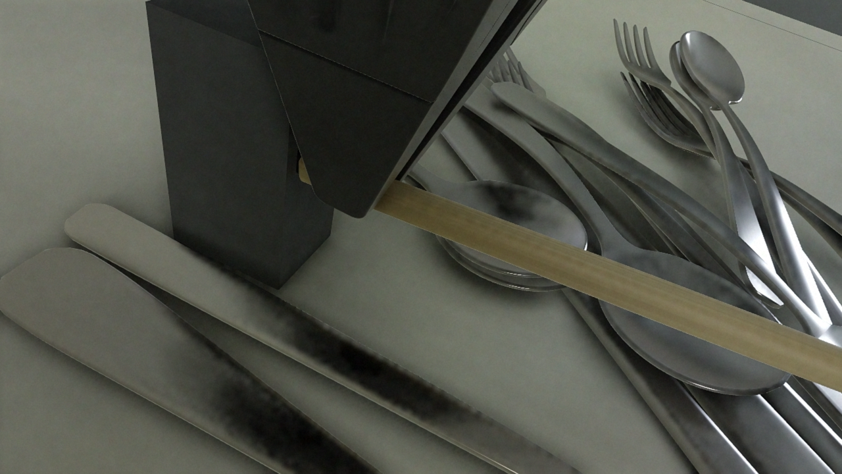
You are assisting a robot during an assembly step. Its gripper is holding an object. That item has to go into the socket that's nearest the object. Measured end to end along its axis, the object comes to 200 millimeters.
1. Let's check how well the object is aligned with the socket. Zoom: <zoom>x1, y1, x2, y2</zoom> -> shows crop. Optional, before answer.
<zoom>240, 110, 340, 210</zoom>
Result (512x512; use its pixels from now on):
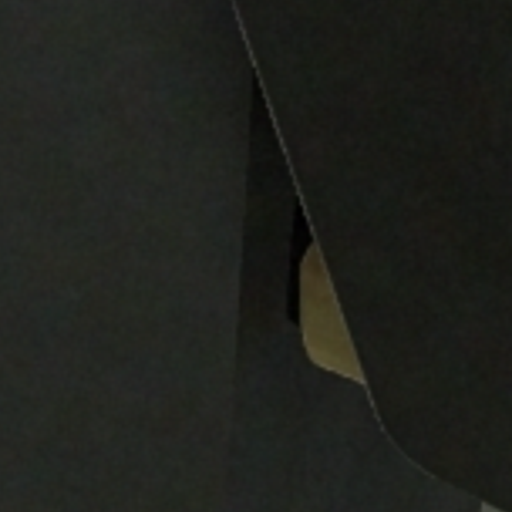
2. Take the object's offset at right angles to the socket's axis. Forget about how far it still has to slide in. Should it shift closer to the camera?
No
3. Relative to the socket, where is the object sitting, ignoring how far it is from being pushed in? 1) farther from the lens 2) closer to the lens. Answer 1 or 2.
2
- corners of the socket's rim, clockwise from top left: (295, 176), (403, 97), (386, 259), (283, 342)
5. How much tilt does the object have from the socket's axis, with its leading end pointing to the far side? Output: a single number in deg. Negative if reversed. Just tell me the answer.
7
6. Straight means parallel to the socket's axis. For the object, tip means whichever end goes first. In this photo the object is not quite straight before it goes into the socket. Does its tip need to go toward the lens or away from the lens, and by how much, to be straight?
Toward the lens, 7°
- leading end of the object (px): (336, 278)
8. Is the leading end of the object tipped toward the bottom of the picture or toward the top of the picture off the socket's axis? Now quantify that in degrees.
3° down
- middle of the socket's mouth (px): (343, 219)
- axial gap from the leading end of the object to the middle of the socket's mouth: 2.1 mm
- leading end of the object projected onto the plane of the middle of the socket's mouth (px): (289, 258)
